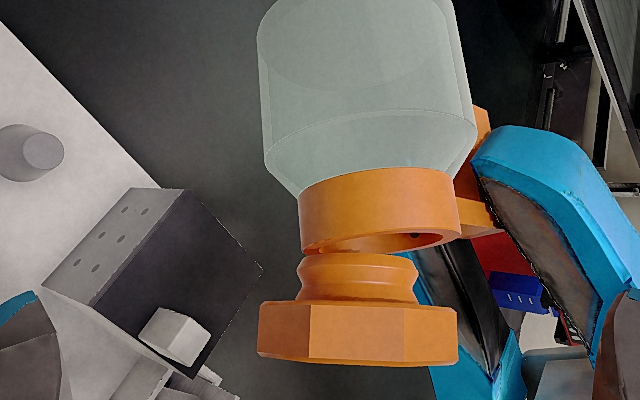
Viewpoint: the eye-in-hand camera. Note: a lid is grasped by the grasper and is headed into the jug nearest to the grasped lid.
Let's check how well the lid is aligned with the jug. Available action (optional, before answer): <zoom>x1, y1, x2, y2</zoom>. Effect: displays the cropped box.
<zoom>150, 40, 510, 400</zoom>
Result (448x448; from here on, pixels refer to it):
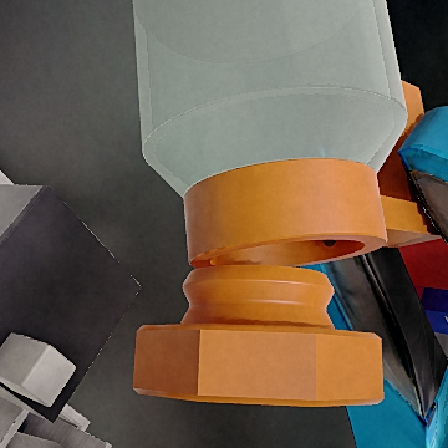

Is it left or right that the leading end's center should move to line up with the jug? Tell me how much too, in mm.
right, 6 mm

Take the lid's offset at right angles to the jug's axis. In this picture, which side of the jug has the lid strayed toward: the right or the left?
It has strayed toward the left.

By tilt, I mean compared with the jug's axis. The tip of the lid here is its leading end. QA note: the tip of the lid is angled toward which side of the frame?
Right

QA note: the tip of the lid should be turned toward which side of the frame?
Left

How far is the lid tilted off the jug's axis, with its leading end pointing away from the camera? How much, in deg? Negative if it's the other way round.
1.7

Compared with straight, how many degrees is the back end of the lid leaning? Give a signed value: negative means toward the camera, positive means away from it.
-1.7°
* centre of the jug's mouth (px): [286, 255]
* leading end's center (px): [257, 275]
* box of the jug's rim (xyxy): [209, 239, 365, 268]
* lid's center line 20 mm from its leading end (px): [255, 379]
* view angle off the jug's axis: 81.6°
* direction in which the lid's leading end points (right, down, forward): [0.04, -0.96, 0.27]
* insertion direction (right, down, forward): [-0.09, -0.96, 0.25]
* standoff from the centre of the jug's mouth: 4 mm
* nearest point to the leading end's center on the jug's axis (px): [288, 272]
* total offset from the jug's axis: 6 mm
